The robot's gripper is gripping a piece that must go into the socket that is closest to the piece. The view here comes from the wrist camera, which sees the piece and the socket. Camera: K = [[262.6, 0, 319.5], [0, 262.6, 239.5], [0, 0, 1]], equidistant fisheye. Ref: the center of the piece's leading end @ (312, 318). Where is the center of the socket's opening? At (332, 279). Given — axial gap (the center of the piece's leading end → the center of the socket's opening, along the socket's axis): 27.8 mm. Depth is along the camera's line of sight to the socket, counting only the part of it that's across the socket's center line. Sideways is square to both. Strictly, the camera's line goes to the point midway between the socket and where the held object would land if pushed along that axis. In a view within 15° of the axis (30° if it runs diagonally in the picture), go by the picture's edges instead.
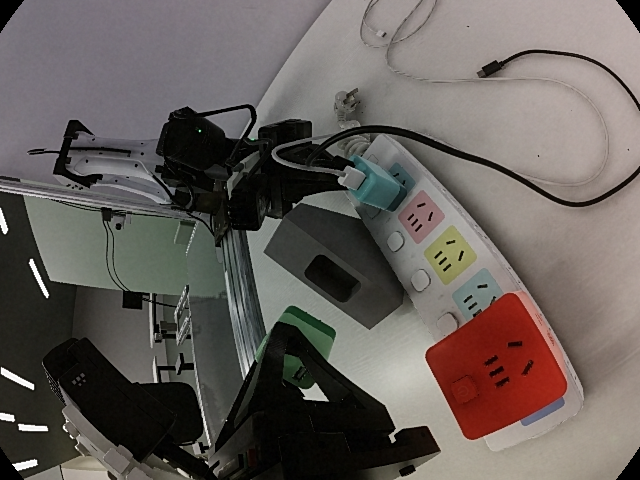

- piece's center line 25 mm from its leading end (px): (303, 334)
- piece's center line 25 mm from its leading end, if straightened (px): (300, 340)
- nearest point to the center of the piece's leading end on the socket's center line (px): (321, 300)
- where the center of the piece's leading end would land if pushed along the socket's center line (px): (323, 297)
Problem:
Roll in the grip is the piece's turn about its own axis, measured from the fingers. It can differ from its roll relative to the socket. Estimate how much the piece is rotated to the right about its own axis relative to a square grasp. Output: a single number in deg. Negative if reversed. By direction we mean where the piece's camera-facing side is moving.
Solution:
-2
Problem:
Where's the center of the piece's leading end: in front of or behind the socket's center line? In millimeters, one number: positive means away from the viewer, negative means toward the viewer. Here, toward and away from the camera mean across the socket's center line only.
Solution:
+21.9
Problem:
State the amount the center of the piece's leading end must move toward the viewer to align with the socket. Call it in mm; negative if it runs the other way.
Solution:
+21.9
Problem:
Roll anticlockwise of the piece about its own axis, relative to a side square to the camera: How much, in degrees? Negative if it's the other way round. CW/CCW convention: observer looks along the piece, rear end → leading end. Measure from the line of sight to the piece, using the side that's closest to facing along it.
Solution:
-5
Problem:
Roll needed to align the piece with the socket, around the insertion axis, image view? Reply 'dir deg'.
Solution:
cw 8
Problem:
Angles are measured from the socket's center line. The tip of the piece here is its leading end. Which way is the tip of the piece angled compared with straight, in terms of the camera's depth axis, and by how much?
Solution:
Away from the camera, 15°
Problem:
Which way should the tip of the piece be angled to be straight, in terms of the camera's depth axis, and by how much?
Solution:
Toward the camera, 15°
